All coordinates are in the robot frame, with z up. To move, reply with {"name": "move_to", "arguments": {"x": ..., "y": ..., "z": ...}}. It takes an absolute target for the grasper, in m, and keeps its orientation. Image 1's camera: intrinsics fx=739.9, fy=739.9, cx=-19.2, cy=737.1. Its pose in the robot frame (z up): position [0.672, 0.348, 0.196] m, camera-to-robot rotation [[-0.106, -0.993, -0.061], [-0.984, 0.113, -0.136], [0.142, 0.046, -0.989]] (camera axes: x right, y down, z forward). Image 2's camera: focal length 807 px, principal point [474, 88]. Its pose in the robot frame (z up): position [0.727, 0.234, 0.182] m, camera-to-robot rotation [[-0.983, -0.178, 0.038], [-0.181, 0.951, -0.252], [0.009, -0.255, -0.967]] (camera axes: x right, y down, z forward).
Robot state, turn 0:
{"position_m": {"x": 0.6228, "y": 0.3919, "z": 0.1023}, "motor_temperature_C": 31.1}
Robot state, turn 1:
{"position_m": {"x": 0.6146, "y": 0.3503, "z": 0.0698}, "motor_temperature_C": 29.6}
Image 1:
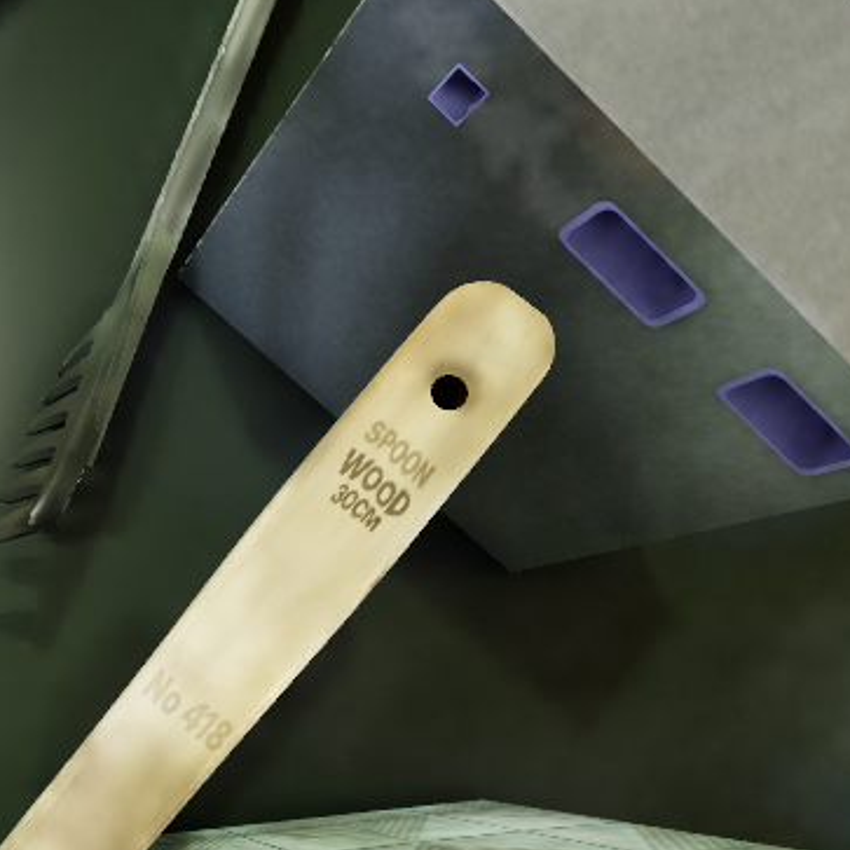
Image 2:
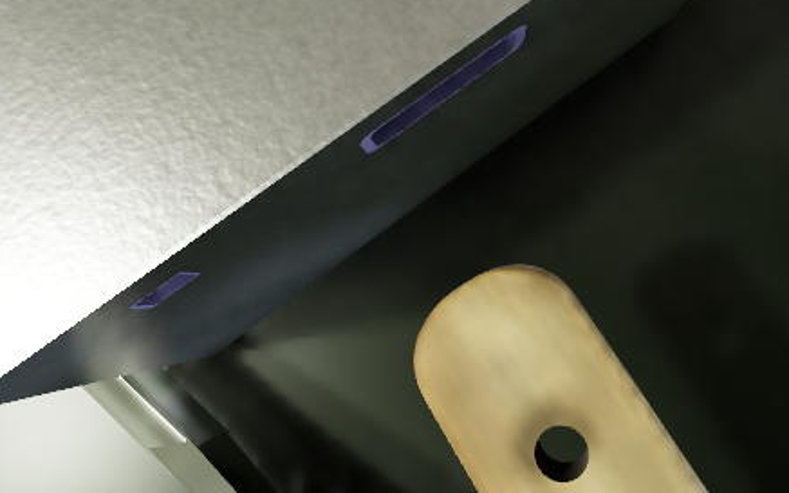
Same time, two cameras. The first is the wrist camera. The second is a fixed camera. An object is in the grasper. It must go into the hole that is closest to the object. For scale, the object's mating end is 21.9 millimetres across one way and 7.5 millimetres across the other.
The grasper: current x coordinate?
0.6146
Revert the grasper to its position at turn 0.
{"name": "move_to", "arguments": {"x": 0.6228, "y": 0.3919, "z": 0.1023}}
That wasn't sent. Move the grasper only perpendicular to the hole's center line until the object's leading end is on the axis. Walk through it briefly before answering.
Now at {"x": 0.6146, "y": 0.3503, "z": 0.0698}
Move by {"x": -0.0088, "y": -0.0095, "z": -0.0003}
x: 0.6146 - 0.0088 = 0.6058
y: 0.3503 - 0.0095 = 0.3408
z: 0.0698 - 0.0003 = 0.0695
Answer: {"name": "move_to", "arguments": {"x": 0.6058, "y": 0.3408, "z": 0.0695}}
